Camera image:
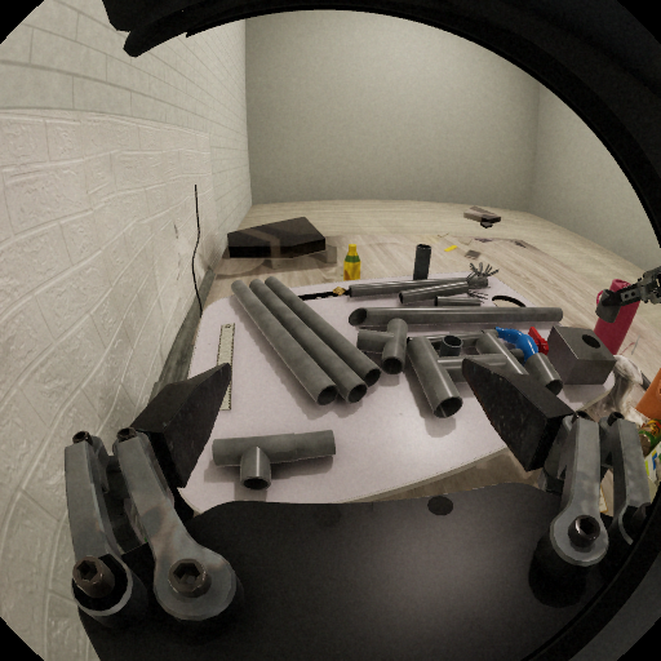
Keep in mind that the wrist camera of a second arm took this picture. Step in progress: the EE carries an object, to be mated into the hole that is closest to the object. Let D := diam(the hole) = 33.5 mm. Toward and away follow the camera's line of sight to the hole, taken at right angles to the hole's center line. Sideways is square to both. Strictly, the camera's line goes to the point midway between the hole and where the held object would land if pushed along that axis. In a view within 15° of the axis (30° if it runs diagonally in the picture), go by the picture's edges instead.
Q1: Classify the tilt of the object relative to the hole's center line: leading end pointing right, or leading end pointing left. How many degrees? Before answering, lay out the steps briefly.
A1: Leading end at (604, 316)
10 mm back along its center line: (607, 310)
If it were straight, that would be at (607, 309)
The difference has a component of 0.1 px right
At about 0.68 px/mm, that's 0.1 / 0.68 = 0.1 mm
Its top leans asin(0.1 / 10) = 1° that way, so its leading end points left
=> Left, 1°

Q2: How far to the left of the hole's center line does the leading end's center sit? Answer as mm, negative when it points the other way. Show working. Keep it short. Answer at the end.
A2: Leading end at (604, 316), hole at (591, 341)
Gap along the axis ≈ 45.3 mm
Pushed straight in, it lands at (592, 344)
Its miss has a component of 2.7 px right
Scale that way ≈ 0.64 px/mm
Offset = 2.7 / 0.64 = 4.2 mm
=> -4.2
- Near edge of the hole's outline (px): (589, 345)
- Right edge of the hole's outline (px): (600, 346)
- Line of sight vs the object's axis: 71°
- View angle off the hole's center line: 67°
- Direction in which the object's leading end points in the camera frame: [0.02, 0.82, 0.57]
